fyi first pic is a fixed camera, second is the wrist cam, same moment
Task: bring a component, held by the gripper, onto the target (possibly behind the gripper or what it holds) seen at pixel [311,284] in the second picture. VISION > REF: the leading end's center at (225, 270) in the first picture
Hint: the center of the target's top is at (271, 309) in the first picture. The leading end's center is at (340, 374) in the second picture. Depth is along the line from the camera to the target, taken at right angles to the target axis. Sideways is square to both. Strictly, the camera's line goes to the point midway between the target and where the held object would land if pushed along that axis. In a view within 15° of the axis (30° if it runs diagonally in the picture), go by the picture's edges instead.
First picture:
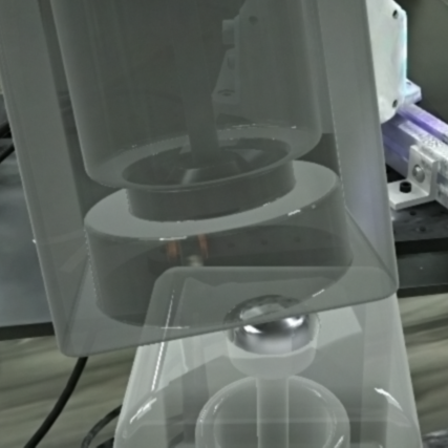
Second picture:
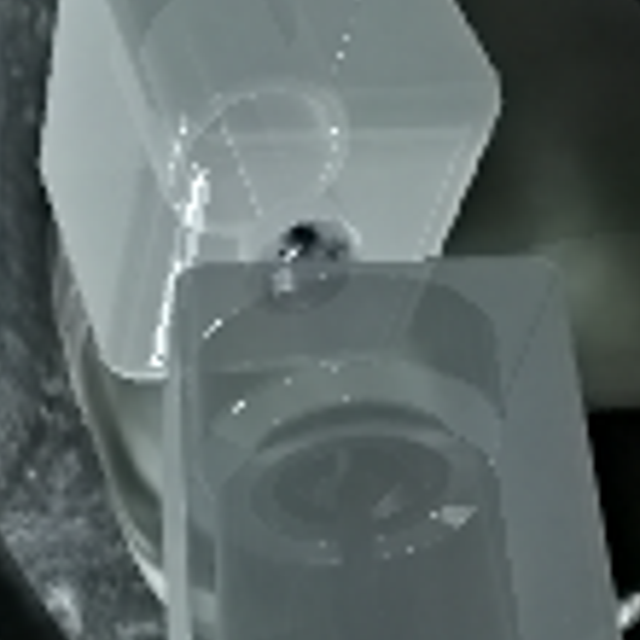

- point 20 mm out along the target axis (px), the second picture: (360, 396)
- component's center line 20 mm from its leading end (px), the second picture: (352, 503)
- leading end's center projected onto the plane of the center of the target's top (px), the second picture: (317, 322)
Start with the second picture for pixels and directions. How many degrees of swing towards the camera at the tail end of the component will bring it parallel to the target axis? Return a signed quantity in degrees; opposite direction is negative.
+1
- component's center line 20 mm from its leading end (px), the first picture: (205, 149)
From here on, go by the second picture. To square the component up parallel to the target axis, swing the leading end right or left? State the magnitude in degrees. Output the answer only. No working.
14° left
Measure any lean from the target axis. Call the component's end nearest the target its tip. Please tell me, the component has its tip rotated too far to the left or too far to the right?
Too far to the right.
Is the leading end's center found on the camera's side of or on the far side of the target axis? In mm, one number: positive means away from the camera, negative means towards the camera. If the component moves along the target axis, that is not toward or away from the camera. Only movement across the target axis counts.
+8
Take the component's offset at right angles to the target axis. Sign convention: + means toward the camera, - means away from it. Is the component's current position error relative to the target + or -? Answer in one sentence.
The error is -.
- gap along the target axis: 10 mm
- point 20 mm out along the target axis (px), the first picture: (270, 204)
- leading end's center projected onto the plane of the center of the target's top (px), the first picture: (227, 320)
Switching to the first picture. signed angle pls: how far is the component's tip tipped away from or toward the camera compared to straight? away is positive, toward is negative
-12°
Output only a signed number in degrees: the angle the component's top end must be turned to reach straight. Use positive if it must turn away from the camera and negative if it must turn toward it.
-12
